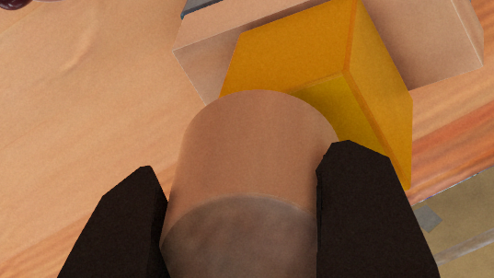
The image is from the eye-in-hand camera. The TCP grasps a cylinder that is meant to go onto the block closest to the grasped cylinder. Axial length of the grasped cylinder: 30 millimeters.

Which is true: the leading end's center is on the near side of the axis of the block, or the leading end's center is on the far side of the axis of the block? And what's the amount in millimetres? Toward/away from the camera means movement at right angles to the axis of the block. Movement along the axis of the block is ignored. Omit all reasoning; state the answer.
near side, 3 mm
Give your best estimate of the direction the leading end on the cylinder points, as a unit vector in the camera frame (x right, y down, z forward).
[0.05, -0.46, 0.89]
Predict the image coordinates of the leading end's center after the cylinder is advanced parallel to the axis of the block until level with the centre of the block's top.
[266, 133]
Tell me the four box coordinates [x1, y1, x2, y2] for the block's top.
[208, 69, 412, 229]
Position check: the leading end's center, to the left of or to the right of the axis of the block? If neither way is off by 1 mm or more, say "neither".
left
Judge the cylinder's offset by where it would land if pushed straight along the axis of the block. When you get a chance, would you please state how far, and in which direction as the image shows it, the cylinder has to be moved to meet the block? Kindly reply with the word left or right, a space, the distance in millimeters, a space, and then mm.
right 9 mm
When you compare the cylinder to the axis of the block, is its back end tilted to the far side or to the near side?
near side
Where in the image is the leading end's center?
[261, 157]
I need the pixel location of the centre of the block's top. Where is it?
[311, 154]
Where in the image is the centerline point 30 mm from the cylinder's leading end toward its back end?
[250, 269]
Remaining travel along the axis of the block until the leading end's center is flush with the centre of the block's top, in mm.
7 mm
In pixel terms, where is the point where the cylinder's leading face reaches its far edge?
[249, 221]
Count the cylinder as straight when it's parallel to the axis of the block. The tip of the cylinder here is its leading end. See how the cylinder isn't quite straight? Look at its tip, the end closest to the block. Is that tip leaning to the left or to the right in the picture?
Left
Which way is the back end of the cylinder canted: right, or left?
It's canted right.
